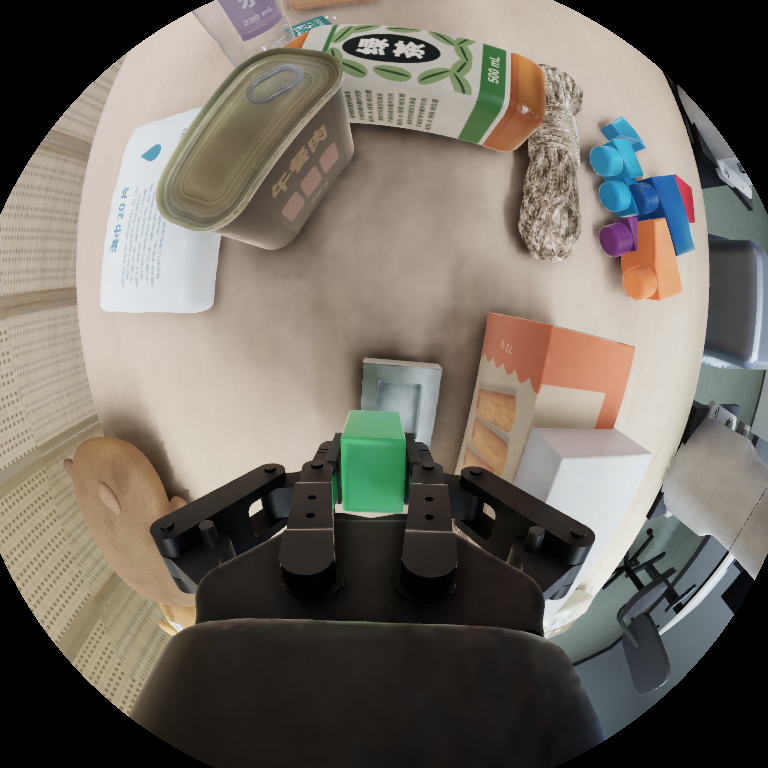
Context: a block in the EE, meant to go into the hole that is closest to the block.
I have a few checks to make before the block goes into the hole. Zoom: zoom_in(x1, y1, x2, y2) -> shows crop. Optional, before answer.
zoom_in(290, 340, 500, 550)
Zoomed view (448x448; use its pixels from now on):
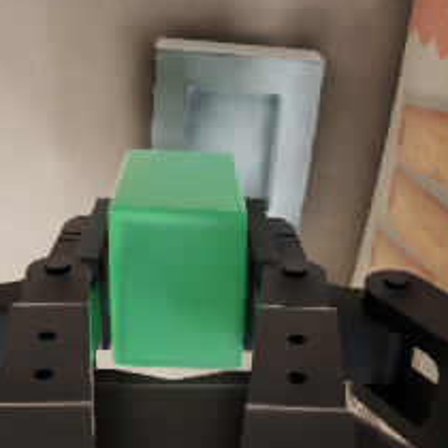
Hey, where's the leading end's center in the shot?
[180, 219]
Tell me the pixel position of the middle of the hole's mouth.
[230, 152]
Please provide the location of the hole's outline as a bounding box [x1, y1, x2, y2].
[177, 85, 286, 212]
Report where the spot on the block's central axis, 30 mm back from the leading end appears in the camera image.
[178, 274]
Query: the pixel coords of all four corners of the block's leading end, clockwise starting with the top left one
[126, 147], [237, 150], [229, 284], [127, 282]
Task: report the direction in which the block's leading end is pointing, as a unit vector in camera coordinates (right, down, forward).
[-0.02, -0.21, 0.98]
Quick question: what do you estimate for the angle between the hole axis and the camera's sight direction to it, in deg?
23°
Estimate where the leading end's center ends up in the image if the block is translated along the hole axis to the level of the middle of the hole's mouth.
[182, 170]
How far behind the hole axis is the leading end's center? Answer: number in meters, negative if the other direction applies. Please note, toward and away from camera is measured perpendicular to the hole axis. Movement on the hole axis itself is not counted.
+0.0055
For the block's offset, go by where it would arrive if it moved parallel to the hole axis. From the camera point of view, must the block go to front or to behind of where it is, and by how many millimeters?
To front, 5.5 mm
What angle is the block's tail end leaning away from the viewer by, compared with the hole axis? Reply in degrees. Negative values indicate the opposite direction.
-5
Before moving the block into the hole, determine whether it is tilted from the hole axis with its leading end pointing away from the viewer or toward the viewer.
away
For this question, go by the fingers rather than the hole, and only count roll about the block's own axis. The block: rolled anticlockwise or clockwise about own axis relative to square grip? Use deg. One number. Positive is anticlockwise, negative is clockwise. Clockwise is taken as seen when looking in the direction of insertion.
-1
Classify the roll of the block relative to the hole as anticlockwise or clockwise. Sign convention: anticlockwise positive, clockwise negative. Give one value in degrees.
+3
